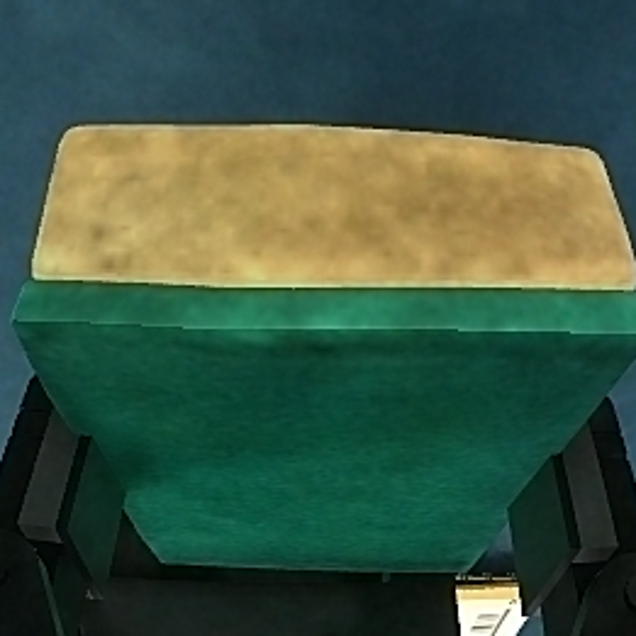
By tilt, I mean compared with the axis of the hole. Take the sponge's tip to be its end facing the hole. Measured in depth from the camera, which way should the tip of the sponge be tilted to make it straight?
Toward the camera
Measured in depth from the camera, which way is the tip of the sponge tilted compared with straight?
Away from the camera
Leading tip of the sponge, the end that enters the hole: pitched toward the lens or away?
Away
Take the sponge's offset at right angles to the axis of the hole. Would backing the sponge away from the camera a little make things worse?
No
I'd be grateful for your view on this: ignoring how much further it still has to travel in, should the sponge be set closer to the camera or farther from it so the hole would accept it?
farther
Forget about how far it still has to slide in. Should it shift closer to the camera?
No
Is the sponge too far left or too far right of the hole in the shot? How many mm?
Right, 19.3 mm
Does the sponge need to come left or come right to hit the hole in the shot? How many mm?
Left, 19.3 mm
